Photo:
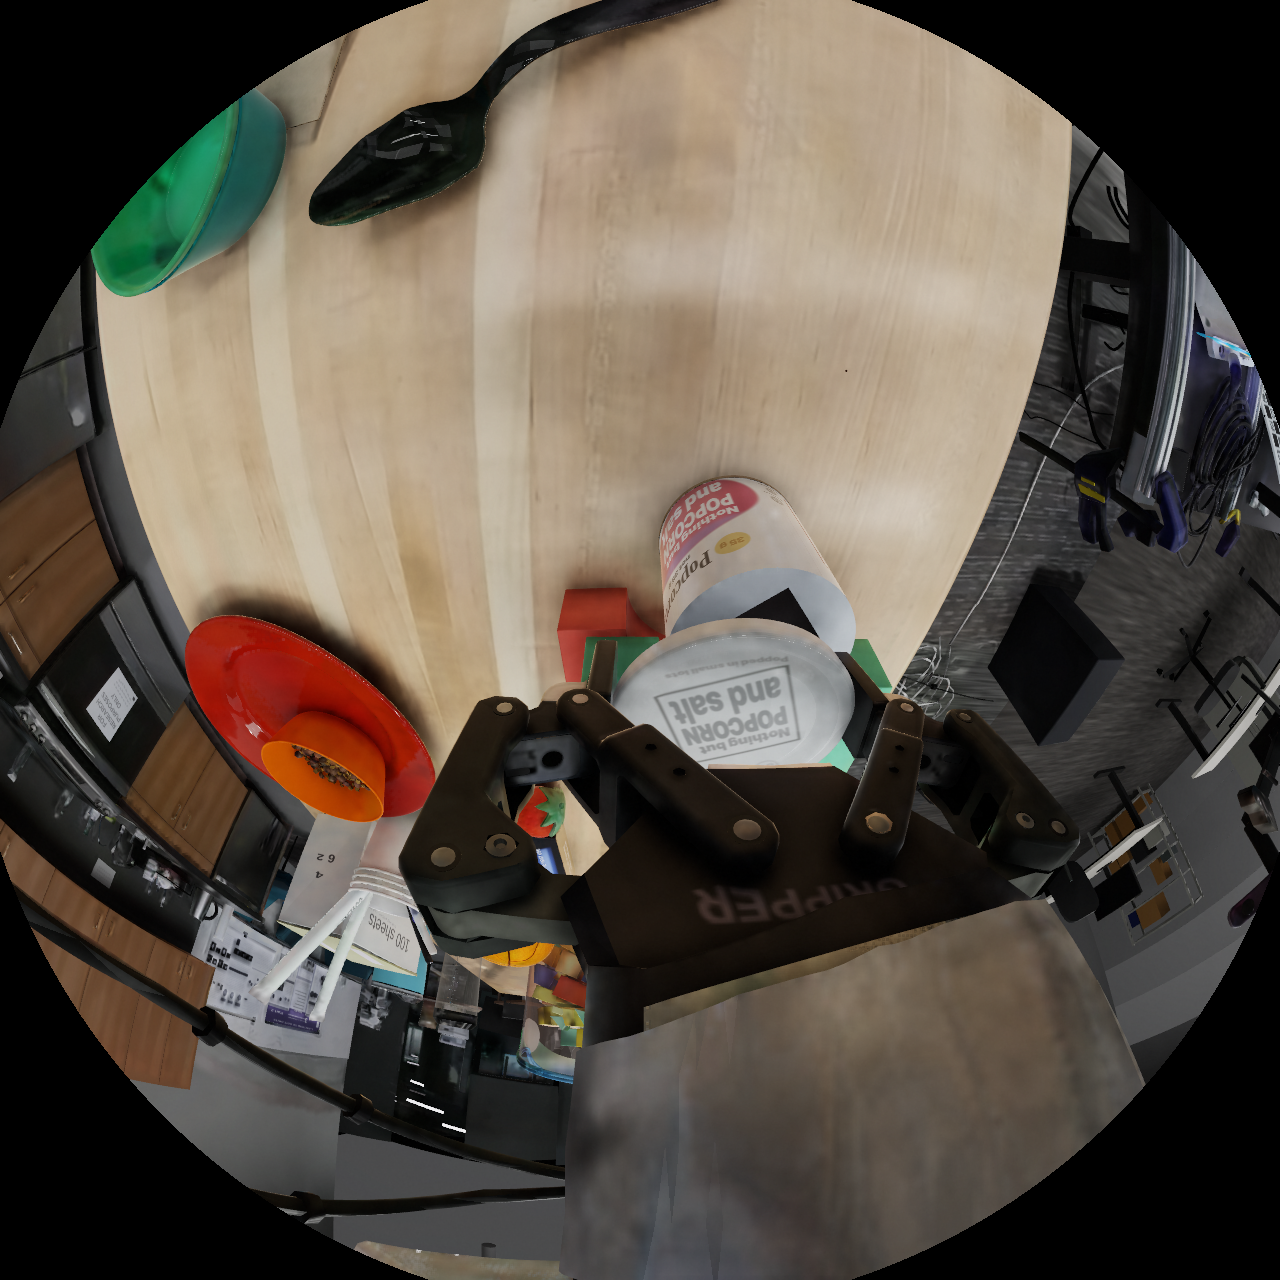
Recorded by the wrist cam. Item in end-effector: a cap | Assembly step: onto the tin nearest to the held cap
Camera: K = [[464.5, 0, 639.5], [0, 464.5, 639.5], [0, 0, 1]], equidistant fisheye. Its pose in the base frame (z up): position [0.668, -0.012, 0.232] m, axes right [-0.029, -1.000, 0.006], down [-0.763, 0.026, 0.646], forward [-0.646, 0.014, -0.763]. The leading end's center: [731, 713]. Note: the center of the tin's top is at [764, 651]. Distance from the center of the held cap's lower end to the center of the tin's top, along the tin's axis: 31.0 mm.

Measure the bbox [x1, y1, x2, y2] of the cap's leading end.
[610, 616, 847, 779]

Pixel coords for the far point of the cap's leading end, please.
[749, 776]

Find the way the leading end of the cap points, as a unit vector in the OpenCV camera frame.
[0.02, -0.64, 0.77]

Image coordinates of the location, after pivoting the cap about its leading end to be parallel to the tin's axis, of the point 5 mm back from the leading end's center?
[733, 725]

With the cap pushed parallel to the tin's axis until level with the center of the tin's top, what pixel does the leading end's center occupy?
[719, 650]

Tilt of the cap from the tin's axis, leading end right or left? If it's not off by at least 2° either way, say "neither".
neither

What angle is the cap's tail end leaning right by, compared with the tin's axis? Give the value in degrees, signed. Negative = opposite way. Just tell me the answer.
-1

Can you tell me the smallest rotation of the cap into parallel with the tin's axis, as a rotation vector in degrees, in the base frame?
[2, -1, 0]

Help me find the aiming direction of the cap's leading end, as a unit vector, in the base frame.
[-0.01, -0.03, -1.00]

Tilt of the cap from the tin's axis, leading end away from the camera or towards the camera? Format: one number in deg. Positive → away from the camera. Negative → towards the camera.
1

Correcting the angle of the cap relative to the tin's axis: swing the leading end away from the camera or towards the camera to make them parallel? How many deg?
Towards, 1°

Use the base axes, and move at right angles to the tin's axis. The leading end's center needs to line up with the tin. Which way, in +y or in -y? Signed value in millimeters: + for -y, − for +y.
17.5

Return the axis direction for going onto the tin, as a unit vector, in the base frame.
[0.00, 0.00, -1.00]

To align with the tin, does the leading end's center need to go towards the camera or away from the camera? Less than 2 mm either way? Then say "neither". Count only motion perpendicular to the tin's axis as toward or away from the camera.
Away

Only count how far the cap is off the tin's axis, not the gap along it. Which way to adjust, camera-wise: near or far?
Far.

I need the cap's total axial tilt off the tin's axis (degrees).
2°
